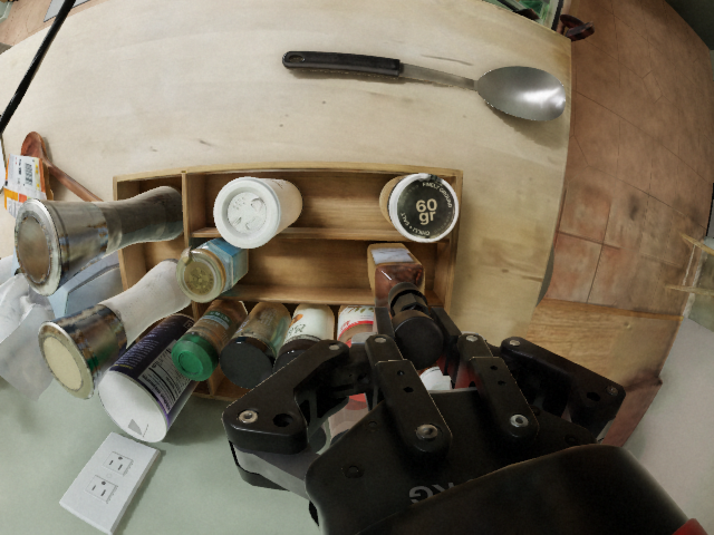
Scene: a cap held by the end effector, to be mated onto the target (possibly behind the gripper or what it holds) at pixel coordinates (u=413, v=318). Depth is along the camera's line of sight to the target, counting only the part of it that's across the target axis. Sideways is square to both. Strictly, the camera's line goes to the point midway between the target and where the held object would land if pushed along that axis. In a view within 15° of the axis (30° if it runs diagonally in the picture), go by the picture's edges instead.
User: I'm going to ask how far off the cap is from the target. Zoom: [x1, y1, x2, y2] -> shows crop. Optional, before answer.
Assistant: [360, 260, 480, 380]
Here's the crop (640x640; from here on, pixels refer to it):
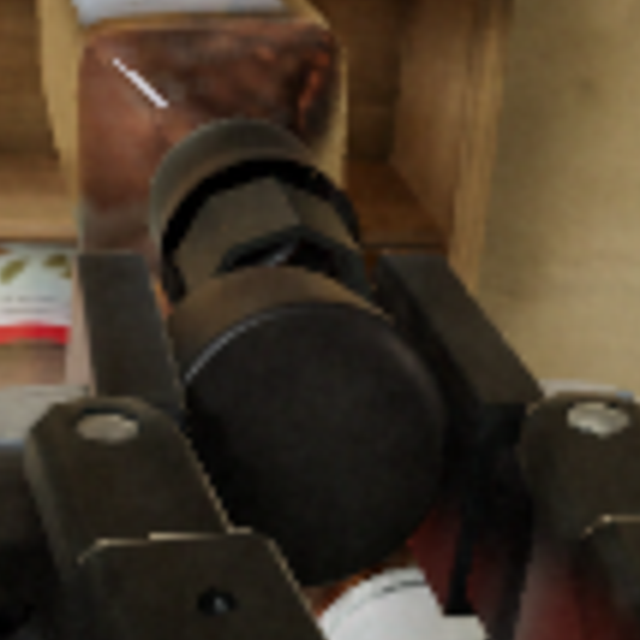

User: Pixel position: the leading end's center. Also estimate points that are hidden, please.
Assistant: (265, 392)

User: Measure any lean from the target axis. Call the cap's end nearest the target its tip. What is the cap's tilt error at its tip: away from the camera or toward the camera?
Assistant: The tip is off by 12° away from the camera.

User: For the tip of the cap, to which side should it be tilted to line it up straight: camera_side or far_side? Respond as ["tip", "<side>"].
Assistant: ["tip", "camera_side"]

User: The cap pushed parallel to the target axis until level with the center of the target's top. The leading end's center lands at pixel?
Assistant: (221, 287)

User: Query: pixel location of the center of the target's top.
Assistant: (285, 310)

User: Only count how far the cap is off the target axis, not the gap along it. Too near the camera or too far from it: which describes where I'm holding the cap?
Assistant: Too near the camera.

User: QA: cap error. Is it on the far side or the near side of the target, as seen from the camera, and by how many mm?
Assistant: Near side, 6 mm

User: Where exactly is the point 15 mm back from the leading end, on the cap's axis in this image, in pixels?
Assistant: (297, 434)

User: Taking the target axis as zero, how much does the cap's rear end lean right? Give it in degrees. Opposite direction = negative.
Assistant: +5

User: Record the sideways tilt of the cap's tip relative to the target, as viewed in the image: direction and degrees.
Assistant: Left, 5°
